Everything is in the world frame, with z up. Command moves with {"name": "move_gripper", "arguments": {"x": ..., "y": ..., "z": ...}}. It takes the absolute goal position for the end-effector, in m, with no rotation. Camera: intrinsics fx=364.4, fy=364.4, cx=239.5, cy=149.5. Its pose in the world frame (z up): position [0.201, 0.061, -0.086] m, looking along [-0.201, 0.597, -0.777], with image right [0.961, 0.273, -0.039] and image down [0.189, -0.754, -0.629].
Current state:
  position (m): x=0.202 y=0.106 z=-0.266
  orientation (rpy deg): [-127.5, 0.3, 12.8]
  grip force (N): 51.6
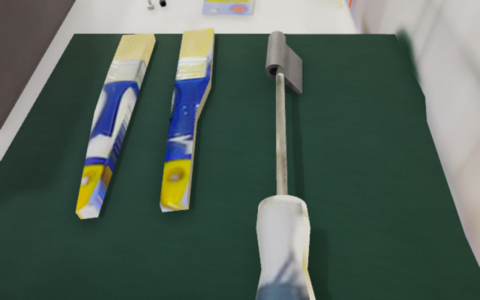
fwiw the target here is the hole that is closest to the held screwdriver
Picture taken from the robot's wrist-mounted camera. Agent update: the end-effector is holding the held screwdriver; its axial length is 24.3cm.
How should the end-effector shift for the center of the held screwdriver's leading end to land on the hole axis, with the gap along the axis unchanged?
{"name": "move_gripper", "arguments": {"x": 0.198, "y": 0.105, "z": -0.272}}
